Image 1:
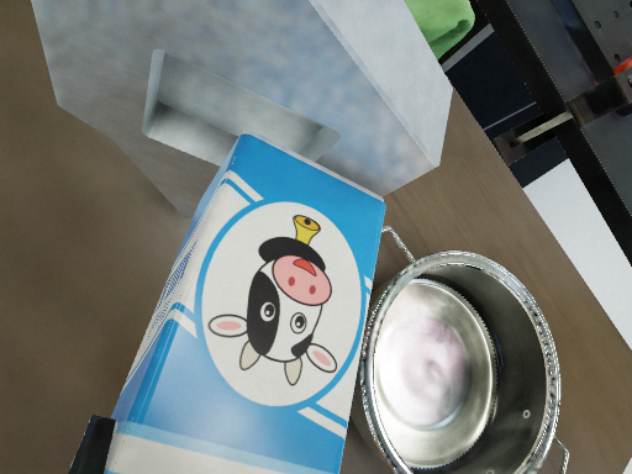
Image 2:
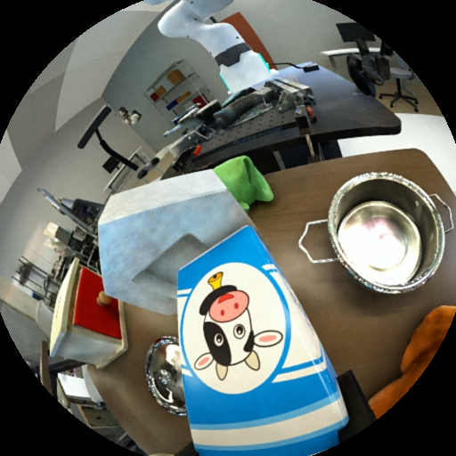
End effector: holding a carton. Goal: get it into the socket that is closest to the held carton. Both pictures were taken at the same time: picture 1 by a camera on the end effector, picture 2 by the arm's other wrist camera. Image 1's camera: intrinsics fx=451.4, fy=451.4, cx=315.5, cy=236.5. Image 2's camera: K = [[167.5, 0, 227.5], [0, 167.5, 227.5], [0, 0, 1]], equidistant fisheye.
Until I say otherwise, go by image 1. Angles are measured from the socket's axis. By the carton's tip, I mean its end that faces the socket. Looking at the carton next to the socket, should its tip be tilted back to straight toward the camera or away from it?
Its tip should be tilted back toward the camera.
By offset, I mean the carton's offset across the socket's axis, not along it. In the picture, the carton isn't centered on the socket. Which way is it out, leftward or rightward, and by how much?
Rightward, 18 mm
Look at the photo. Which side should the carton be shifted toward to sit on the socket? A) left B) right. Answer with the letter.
A
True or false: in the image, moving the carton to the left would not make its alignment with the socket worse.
True
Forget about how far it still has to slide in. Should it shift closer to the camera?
Yes
